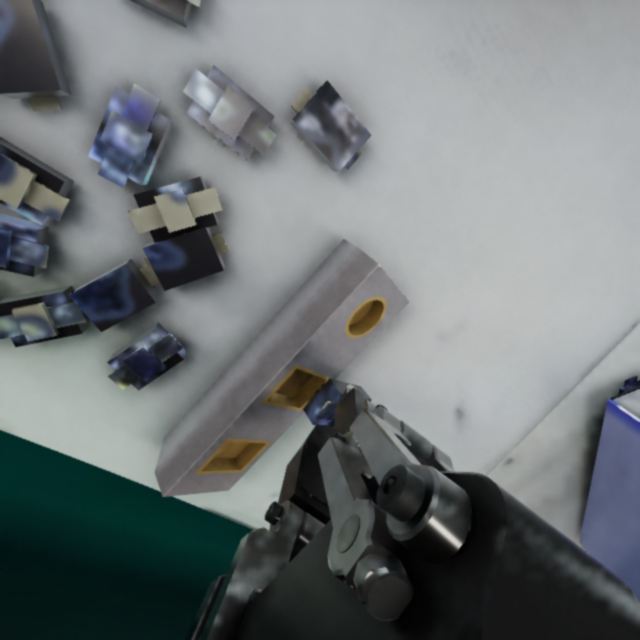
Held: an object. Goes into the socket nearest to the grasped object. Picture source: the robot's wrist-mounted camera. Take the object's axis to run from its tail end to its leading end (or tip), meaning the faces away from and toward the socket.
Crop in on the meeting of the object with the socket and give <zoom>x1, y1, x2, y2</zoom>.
<zoom>240, 300, 390, 450</zoom>
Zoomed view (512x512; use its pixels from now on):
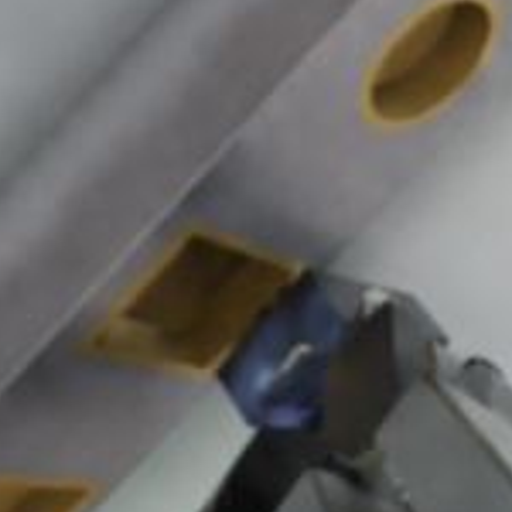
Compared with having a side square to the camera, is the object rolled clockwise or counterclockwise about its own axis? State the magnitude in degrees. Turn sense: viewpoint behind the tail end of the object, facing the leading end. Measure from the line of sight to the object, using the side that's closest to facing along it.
counterclockwise, 23.9°
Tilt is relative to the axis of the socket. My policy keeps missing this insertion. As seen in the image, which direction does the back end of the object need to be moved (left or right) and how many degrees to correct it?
Right, 2.1 degrees
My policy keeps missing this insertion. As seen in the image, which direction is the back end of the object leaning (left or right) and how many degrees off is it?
Left, 2.1 degrees
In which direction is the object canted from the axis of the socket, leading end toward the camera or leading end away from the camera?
away
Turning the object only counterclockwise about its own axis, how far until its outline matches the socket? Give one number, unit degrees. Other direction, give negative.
-6.6
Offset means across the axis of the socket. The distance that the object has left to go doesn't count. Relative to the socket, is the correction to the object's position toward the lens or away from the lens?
Toward the lens
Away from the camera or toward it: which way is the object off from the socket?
away
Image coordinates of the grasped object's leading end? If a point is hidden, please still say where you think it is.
(318, 332)
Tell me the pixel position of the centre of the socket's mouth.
(200, 306)
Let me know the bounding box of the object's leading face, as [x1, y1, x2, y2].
[214, 267, 413, 388]
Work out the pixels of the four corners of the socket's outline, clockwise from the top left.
(194, 234), (296, 273), (205, 369), (92, 344)
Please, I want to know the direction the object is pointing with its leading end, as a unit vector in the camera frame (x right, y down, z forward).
[-0.50, -0.60, 0.63]
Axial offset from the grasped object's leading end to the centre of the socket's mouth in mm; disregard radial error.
11.6 mm
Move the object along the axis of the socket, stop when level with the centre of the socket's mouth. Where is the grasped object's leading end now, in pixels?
(271, 272)
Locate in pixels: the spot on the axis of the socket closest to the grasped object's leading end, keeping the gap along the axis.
(245, 370)
